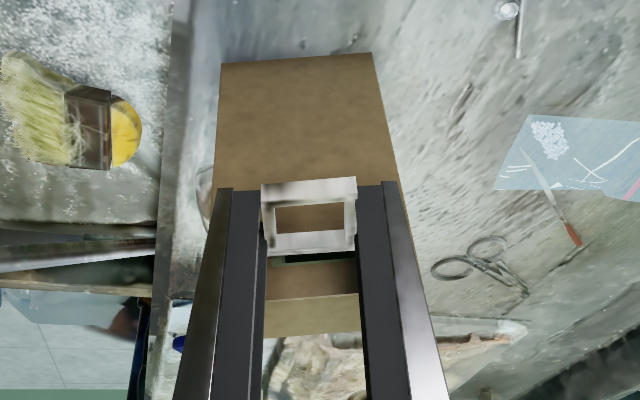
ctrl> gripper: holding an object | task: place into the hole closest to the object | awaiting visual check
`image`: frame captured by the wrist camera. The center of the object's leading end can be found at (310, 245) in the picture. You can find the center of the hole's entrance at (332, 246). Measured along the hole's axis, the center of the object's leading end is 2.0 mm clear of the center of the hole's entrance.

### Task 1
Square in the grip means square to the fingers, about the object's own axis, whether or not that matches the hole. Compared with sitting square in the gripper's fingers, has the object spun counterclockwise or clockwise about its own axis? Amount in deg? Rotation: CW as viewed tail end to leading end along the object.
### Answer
counterclockwise, 1 degree
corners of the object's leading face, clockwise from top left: (266, 240), (354, 234), (356, 250), (266, 256)
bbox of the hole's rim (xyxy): [281, 229, 384, 263]
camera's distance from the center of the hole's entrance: 16.5 cm
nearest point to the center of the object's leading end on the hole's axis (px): (331, 242)
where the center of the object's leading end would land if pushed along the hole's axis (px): (311, 248)
